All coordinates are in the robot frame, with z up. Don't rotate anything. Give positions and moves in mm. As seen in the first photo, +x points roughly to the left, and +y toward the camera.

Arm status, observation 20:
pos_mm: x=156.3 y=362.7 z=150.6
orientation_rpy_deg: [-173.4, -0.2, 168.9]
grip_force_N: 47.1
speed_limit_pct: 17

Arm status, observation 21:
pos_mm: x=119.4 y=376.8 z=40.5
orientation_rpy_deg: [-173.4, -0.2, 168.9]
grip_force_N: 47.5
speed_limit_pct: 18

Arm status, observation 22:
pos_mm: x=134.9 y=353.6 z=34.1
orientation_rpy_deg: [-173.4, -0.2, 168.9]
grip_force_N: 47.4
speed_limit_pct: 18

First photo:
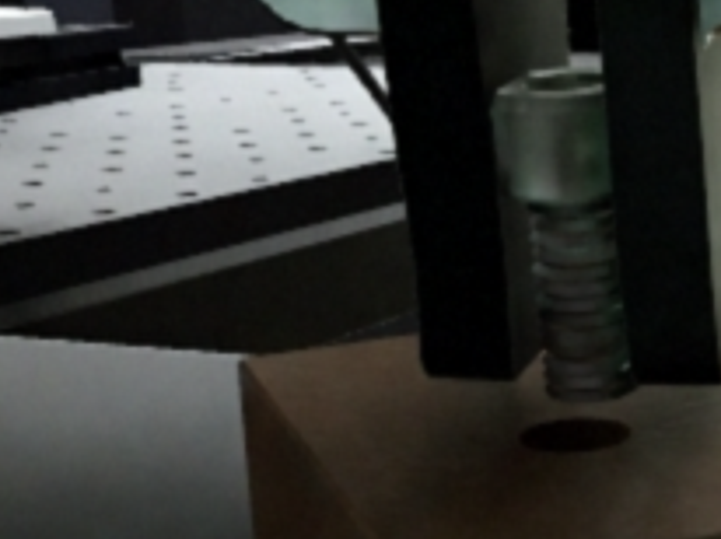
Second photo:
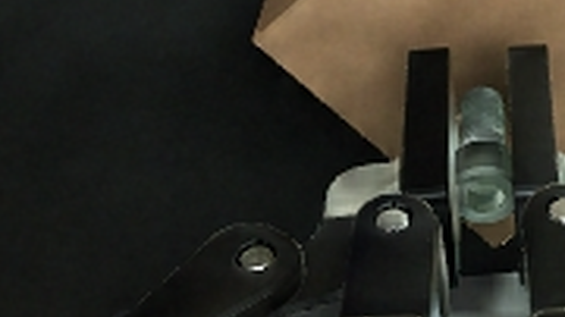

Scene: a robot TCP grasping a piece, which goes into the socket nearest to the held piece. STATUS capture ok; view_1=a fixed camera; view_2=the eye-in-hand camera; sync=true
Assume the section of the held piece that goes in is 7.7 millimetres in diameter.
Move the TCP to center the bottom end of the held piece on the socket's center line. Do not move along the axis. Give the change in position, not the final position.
x=1.0 y=4.8 z=0.0
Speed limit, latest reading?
18%
